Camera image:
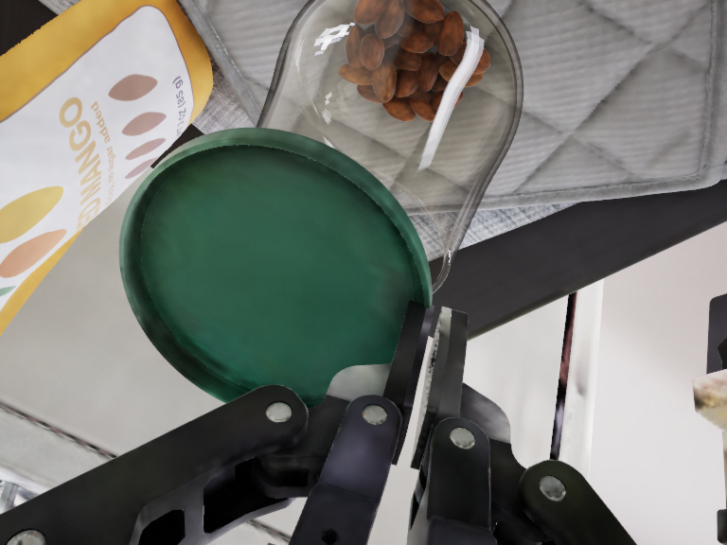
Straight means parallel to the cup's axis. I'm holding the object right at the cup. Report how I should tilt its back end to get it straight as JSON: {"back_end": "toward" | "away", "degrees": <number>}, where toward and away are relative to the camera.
{"back_end": "away", "degrees": 22}
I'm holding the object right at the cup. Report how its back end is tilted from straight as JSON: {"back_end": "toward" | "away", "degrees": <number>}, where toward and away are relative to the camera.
{"back_end": "toward", "degrees": 22}
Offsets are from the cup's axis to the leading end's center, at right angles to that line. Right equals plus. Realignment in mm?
11.5 mm
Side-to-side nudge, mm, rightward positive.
11.5 mm
